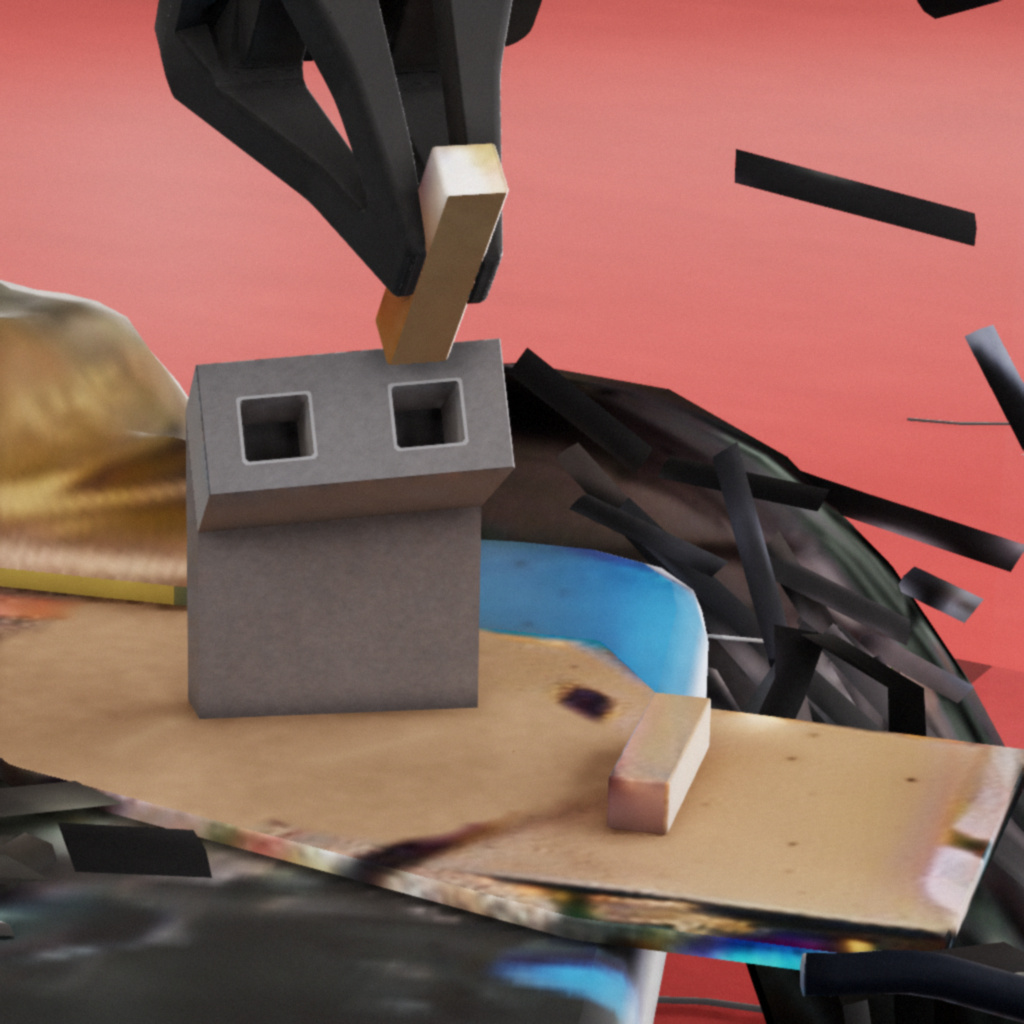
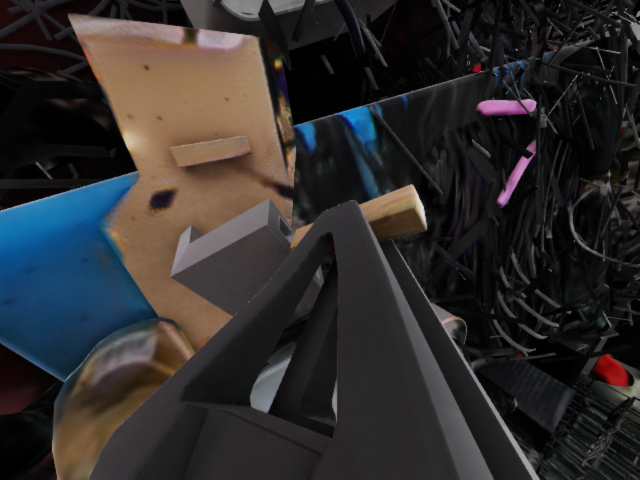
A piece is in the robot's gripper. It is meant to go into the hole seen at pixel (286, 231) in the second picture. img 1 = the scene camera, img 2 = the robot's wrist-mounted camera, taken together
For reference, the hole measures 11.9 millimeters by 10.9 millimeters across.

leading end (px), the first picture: (410, 341)
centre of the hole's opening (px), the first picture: (428, 414)
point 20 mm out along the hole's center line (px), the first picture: (440, 395)
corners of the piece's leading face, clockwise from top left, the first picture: (373, 320), (434, 315), (447, 362), (386, 367)
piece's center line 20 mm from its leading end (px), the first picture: (434, 272)
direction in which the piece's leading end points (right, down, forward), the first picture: [-0.23, 0.54, 0.81]
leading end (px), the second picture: (301, 245)
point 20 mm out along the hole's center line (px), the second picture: (323, 211)
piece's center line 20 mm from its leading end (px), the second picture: (340, 232)
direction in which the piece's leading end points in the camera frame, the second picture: [-0.78, 0.25, 0.58]
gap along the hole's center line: 5.7 mm
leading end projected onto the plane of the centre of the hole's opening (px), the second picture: (289, 251)
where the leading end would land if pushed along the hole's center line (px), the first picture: (407, 347)
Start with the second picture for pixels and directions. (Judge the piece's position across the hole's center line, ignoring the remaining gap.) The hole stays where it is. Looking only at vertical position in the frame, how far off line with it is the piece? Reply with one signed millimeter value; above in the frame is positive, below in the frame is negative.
-8.6 mm
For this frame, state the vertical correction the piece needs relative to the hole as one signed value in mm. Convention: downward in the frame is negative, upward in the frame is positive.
+8.6 mm
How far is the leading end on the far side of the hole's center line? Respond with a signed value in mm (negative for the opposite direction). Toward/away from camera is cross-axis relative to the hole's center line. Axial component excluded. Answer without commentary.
-8.9
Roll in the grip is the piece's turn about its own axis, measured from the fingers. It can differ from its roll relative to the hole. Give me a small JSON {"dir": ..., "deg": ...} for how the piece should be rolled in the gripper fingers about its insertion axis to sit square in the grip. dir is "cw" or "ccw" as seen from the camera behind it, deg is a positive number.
{"dir": "ccw", "deg": 2}
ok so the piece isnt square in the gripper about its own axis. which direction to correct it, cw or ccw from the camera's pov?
ccw
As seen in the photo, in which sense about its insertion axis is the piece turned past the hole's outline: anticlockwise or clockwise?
anticlockwise
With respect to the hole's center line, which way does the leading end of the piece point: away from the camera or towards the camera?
away
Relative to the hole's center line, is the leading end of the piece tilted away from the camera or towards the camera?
away
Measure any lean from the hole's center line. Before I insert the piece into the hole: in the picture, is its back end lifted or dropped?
Dropped
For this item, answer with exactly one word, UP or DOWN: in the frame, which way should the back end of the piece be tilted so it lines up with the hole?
UP
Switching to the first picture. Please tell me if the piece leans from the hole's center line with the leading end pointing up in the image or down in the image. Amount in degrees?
25° down
